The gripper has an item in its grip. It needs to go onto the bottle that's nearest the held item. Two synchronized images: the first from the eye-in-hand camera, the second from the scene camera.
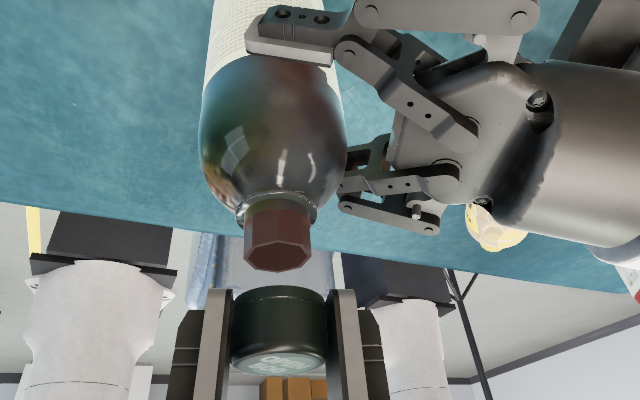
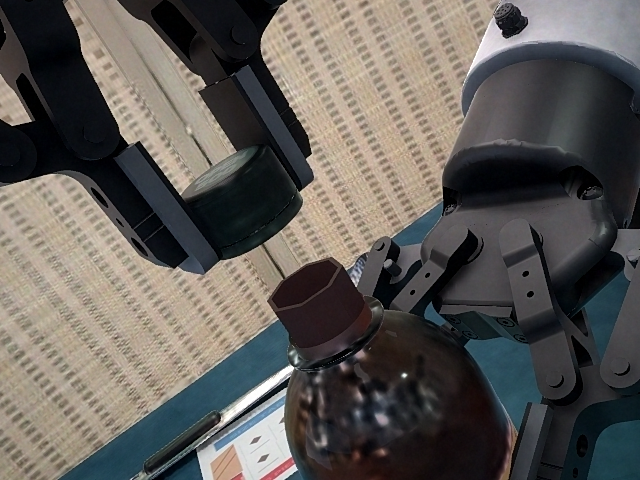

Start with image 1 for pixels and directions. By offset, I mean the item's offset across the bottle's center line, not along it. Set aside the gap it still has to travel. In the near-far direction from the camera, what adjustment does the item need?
Move it farther from the camera.

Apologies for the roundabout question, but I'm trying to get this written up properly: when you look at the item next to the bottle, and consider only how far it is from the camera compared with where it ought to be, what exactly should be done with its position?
Move it farther from the camera
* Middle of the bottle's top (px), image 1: (277, 257)
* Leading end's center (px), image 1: (279, 304)
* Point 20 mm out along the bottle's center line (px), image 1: (278, 310)
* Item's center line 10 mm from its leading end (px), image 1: (279, 335)
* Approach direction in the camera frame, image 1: [-0.08, -0.80, 0.59]
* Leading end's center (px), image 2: (258, 227)
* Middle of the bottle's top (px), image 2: (304, 283)
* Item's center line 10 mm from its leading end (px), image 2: (238, 198)
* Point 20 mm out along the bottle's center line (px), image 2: (267, 226)
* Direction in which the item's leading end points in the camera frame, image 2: [0.51, 0.78, 0.36]
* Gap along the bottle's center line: 20 mm
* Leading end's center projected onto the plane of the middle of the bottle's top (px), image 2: (294, 282)
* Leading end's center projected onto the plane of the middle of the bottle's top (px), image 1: (278, 250)

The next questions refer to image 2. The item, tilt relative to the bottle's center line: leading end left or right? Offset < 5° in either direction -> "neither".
neither
